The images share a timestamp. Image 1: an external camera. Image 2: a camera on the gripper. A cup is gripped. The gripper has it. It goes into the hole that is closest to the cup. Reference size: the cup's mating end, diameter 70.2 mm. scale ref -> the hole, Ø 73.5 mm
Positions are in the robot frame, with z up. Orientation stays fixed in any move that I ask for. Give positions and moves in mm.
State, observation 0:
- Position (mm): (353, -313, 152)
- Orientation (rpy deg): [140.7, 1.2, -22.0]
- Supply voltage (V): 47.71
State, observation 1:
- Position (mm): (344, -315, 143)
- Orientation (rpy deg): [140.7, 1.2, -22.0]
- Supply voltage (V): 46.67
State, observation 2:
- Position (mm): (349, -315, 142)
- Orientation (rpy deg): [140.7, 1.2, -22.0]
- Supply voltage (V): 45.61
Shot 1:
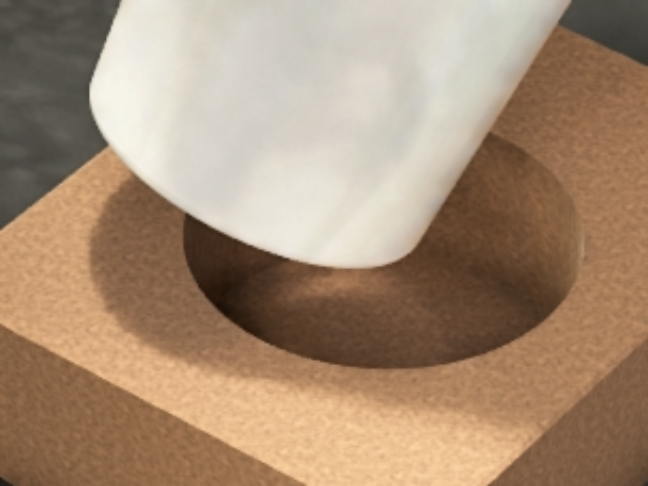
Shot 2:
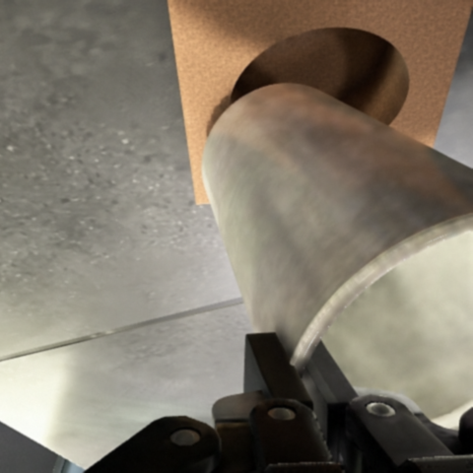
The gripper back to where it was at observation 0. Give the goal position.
(353, -313, 152)
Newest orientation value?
[140.7, 1.2, -22.0]
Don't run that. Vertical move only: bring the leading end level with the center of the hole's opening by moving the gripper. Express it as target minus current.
(0, 0, -16)
